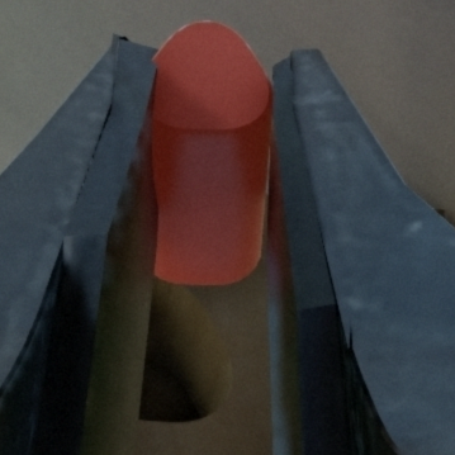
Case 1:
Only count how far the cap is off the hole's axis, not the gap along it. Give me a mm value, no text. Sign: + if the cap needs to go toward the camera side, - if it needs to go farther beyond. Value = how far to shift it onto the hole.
3

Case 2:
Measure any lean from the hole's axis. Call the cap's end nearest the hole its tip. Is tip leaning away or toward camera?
away

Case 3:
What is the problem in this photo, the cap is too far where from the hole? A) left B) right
B

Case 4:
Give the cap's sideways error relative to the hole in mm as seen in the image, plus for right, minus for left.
+2 mm

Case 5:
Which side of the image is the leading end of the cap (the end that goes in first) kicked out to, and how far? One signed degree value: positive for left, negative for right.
-5°

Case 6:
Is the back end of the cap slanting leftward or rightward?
It slants leftward.

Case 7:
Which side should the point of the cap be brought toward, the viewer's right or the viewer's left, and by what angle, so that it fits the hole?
The viewer's left, 5°
